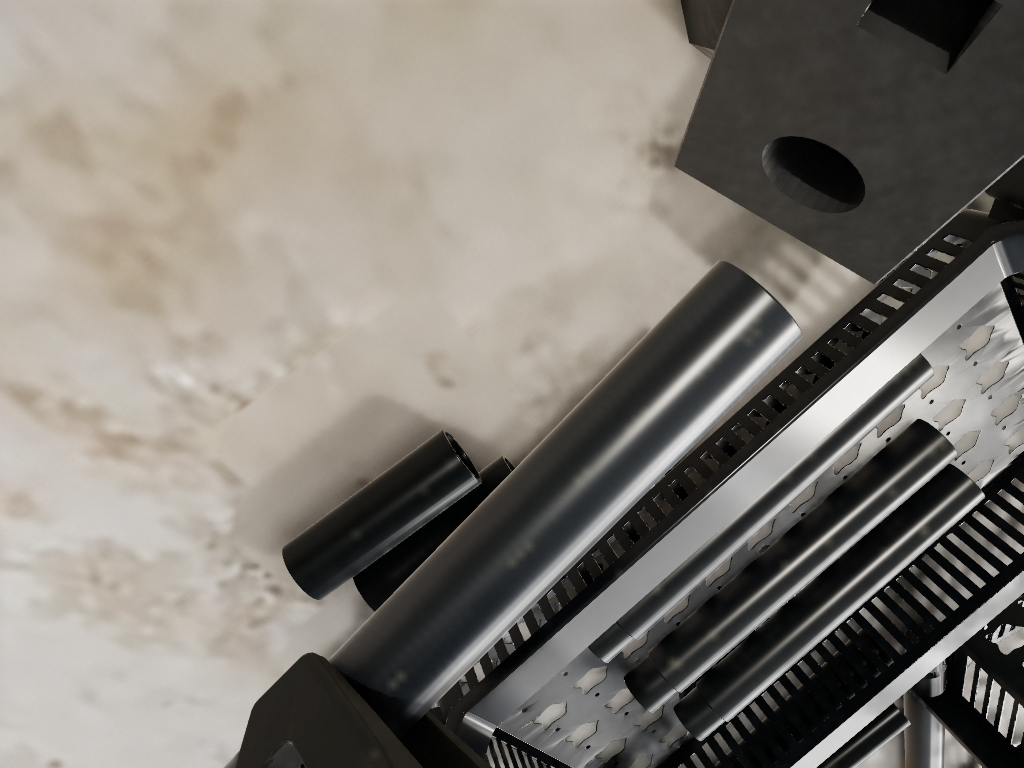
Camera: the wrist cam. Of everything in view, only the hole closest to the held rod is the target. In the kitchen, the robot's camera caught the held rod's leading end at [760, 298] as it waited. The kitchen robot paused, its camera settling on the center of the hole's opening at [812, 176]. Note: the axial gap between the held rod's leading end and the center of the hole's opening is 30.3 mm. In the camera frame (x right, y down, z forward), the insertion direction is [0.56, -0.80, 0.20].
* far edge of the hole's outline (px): [796, 202]
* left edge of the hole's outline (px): [763, 149]
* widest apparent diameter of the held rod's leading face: 113 px
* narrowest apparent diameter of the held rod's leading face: 20 px
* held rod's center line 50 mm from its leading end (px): [535, 525]
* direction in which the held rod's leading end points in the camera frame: [0.69, -0.72, -0.10]
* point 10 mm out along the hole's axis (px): [783, 219]
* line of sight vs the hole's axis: 57°
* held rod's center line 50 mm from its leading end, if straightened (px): [584, 573]
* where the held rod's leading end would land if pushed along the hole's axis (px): [854, 151]
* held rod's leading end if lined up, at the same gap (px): [723, 311]

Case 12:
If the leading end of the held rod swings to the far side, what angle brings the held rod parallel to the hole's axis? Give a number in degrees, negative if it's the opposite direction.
15

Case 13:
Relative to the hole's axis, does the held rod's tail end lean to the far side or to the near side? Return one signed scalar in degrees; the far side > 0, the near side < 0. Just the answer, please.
15

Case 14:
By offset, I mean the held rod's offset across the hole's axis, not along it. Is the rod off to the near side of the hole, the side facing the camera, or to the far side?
near

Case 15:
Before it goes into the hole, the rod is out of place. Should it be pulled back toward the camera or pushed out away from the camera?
Pushed out

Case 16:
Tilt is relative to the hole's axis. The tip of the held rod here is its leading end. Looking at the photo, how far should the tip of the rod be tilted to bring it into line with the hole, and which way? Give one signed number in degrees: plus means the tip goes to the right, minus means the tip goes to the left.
-12°

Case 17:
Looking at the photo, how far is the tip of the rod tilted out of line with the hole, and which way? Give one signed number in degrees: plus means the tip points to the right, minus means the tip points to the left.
12°

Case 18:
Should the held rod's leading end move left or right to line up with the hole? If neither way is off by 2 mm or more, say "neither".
left

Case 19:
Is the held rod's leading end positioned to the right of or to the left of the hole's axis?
right
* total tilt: 19°
